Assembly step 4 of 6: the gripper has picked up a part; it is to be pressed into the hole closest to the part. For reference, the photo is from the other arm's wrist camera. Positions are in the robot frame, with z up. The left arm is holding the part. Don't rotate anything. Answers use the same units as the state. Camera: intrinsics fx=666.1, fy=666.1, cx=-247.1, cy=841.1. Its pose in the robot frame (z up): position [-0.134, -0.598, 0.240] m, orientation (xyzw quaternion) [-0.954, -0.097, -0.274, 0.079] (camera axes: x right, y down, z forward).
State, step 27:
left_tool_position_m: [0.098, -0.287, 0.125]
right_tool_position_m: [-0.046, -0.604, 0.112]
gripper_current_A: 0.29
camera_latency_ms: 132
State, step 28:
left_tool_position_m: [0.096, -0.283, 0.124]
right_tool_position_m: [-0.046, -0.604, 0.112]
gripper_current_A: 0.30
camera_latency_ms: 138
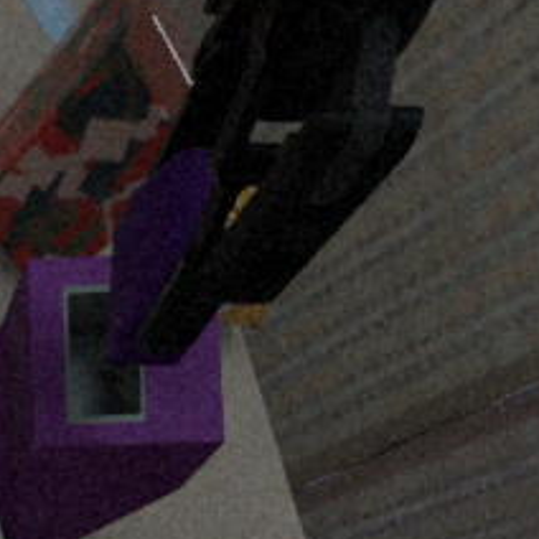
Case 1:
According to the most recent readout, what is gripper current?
0.30 A

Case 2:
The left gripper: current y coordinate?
-0.283 m

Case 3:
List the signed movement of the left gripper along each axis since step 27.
[-0.002, 0.004, -0.001]
